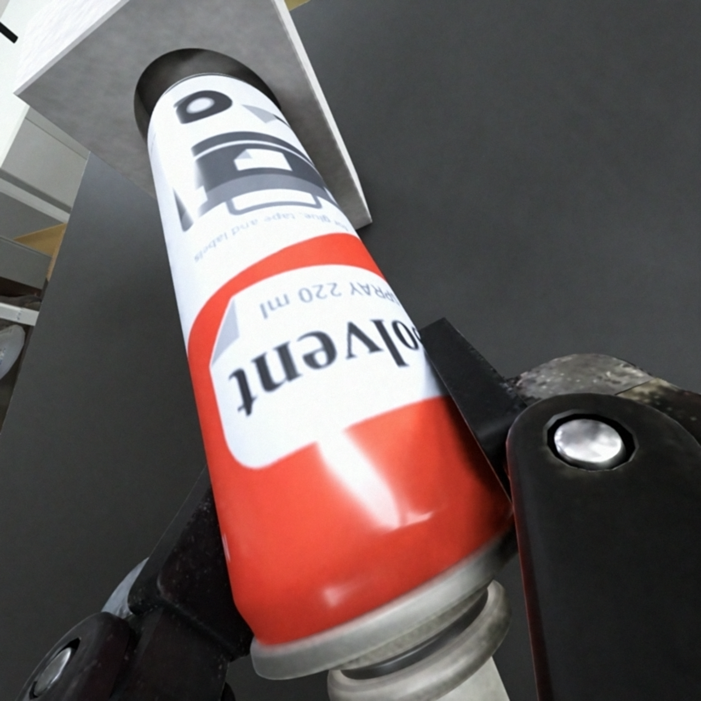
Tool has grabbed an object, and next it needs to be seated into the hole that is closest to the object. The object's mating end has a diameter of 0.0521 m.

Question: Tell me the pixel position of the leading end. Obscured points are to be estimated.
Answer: x=227, y=157
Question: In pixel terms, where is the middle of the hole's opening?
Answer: x=218, y=136
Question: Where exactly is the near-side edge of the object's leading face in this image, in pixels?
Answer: x=215, y=72
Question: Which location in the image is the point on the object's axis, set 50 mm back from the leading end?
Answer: x=261, y=242
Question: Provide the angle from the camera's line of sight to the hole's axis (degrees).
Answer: 34°
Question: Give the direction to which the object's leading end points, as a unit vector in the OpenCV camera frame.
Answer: [-0.39, -0.81, 0.44]
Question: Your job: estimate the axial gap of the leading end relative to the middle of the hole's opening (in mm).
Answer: 9 mm
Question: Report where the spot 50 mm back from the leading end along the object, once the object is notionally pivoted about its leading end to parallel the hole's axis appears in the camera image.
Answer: x=242, y=265
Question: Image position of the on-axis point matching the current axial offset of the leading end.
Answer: x=220, y=153
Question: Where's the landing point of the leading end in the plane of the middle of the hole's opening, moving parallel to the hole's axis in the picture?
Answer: x=225, y=141
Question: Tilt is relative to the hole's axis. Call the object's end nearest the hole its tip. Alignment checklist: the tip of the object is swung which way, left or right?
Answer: left
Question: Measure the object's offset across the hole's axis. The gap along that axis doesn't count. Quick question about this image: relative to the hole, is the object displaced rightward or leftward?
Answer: It's displaced rightward.
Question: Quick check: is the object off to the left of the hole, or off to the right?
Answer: It's off to the right.
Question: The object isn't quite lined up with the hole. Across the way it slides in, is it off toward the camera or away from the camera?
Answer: away
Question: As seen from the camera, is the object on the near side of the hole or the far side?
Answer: far
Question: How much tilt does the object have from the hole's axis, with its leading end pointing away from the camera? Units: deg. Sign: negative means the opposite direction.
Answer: 11
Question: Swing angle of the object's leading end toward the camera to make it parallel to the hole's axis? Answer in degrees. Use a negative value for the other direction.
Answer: 11
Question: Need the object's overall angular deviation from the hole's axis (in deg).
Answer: 13°
